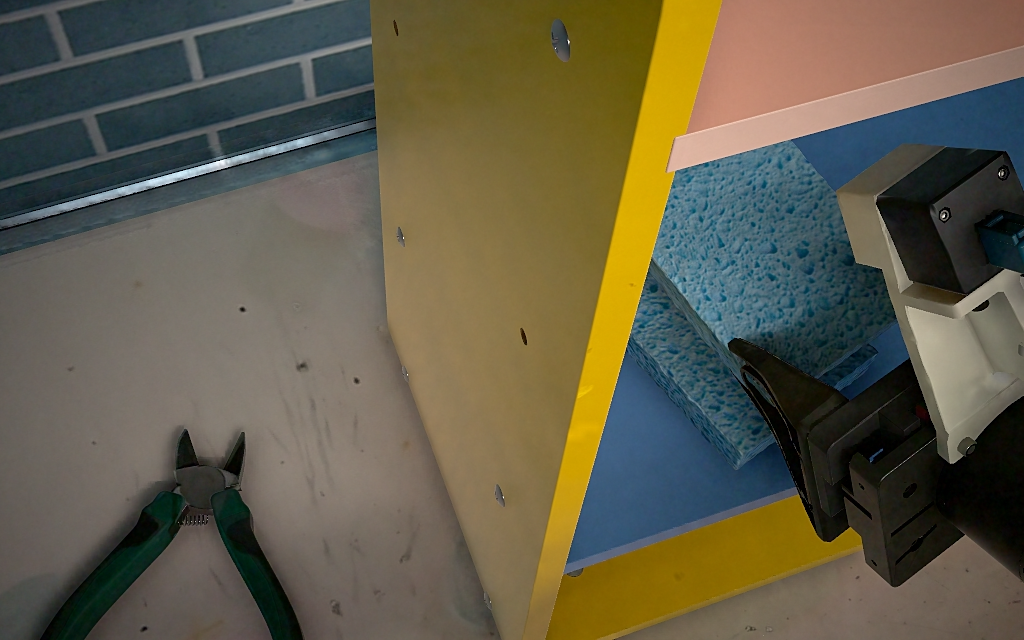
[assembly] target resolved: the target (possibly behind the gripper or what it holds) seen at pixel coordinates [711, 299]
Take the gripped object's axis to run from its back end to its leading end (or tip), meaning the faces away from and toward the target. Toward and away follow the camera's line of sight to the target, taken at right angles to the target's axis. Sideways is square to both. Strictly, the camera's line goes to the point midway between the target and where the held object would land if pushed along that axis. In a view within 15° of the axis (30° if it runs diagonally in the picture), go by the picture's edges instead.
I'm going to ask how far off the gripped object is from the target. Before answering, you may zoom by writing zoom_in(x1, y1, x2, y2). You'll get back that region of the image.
zoom_in(394, 0, 1024, 630)
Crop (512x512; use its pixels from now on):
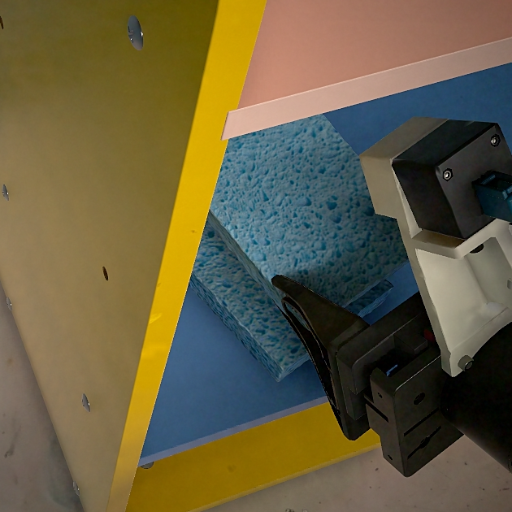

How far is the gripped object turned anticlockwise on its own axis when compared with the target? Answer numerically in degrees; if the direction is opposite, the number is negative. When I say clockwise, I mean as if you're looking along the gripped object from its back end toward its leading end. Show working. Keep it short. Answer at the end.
Across its leading end, its midline runs from (207, 109) to (364, 295)
Matched to the target, that would run from (204, 111) to (368, 293)
So it's rolled about 2° clockwise
So: -2

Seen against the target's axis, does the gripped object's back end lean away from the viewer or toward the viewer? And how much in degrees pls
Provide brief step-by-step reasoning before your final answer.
If it were straight, the gripped object would be seen about 35° from end-on
It's seen about 25° from end-on
Its back end leans 35 - 25 = 10° toward the viewer, so its leading end points away from the viewer
So: 10° toward

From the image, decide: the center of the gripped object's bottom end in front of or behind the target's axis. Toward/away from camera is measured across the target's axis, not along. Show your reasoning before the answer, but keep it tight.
Leading end at (283, 199), target at (257, 243)
Gap along the axis ≈ 33.1 mm
Pushed straight on, it lands at (270, 234)
Its miss has a component of 12.1 px away from the viewer
Scale that way ≈ 1.65 px/mm
Offset = 12.1 / 1.65 = 7.3 mm
So: Behind

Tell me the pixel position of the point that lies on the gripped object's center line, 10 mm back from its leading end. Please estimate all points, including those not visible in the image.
(287, 191)

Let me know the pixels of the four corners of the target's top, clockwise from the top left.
(125, 200), (235, 129), (394, 287), (283, 372)

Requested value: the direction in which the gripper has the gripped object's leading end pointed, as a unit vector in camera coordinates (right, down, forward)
[0.00, 0.33, 0.94]

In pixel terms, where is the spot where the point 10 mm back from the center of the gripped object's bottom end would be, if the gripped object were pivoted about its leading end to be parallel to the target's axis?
(288, 188)

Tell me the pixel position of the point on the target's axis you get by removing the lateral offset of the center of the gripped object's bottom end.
(270, 208)
